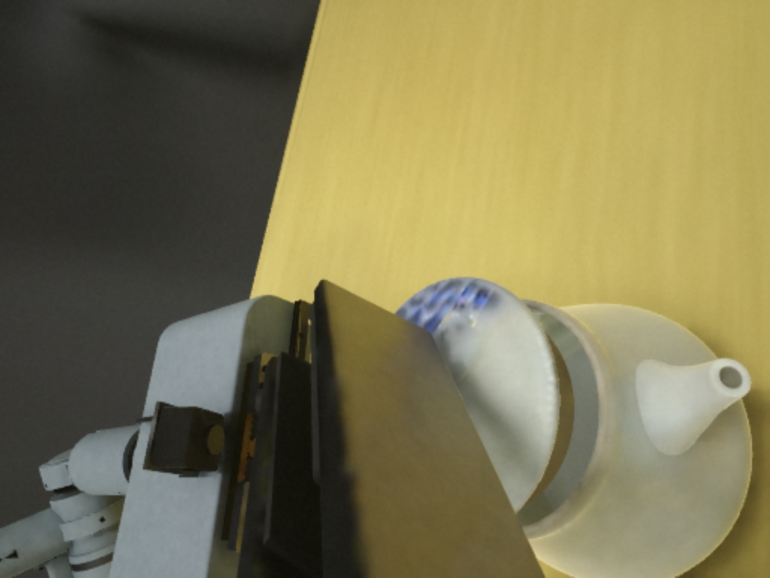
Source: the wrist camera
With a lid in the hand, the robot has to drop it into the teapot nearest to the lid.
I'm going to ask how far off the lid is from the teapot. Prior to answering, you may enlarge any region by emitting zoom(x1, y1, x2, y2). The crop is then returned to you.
zoom(230, 158, 650, 578)
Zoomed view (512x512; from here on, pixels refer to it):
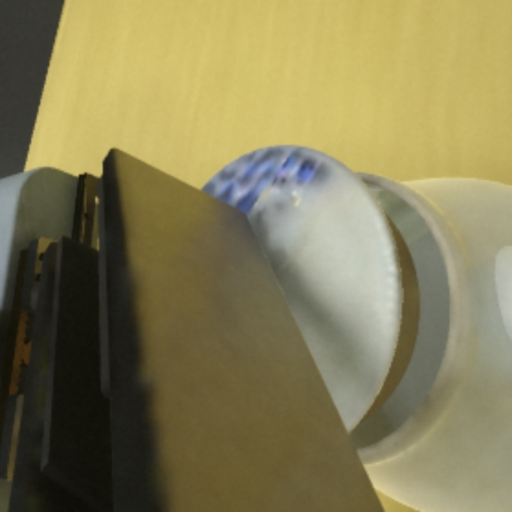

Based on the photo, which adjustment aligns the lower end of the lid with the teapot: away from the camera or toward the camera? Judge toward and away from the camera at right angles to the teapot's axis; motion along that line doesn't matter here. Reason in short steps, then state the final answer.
Leading end at (310, 304), teapot at (325, 307)
Gap along the axis ≈ 3.9 mm
Pushed straight in, it lands at (321, 307)
Its miss has a component of 3.6 px away from the camera
Scale that way ≈ 3.62 px/mm
Offset = 3.6 / 3.62 = 1.0 mm
Answer: toward

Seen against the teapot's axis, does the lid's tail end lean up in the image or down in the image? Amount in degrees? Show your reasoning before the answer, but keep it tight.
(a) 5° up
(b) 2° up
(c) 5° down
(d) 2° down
Leading end at (310, 304)
10 mm back along its center line: (280, 299)
If it were straight, that would be at (279, 296)
The difference has a component of 2.0 px down in the image
At about 4.9 px/mm, that's 2.0 / 4.9 = 0.4 mm
Its tail end leans asin(0.4 / 10) = 2° that way, so its leading end points up in the image
Answer: d

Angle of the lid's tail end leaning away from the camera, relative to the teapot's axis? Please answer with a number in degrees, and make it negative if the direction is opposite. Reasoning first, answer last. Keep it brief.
Leading end at (310, 304)
10 mm back along its center line: (280, 299)
If it were straight, that would be at (279, 296)
The difference has a component of 1.5 px toward the camera
At about 3.57 px/mm, that's 1.5 / 3.57 = 0.4 mm
Its tail end leans asin(0.4 / 10) = 2° that way, so its leading end points away from the camera
Answer: -2

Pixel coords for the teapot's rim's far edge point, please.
(236, 285)

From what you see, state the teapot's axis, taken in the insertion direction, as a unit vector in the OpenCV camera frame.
[0.75, 0.29, 0.59]

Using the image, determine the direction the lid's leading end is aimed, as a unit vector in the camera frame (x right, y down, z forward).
[0.74, 0.24, 0.63]

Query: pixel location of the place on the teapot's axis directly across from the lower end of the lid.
(314, 305)
